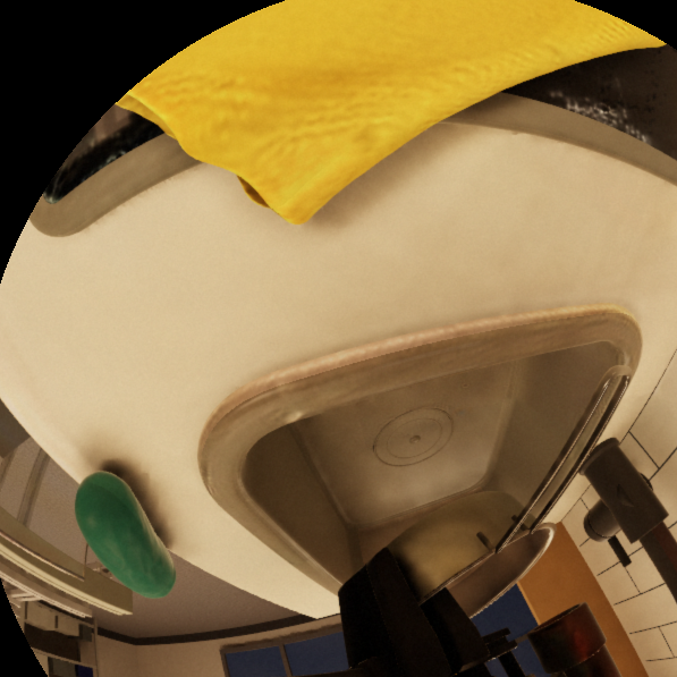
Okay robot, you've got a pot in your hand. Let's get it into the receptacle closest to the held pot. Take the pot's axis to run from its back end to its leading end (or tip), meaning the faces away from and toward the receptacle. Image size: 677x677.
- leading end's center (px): [438, 552]
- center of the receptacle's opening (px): [457, 525]
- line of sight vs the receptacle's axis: 71°
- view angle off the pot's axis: 69°
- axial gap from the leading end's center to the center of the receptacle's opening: 15.6 mm
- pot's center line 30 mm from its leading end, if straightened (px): [463, 608]
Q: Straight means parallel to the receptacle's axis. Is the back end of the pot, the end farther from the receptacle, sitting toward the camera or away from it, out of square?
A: Toward the camera
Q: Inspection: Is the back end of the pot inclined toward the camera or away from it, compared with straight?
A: The back end is inclined 5° toward the camera.
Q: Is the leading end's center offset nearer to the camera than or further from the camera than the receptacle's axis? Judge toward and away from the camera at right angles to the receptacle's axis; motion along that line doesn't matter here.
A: nearer
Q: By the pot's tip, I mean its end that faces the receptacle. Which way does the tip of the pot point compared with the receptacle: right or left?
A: Left
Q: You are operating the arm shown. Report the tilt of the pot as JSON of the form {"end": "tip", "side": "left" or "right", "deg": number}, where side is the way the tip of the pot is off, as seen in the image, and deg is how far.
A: {"end": "tip", "side": "left", "deg": 11}
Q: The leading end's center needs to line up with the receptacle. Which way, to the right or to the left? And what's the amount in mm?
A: right, 14.9 mm
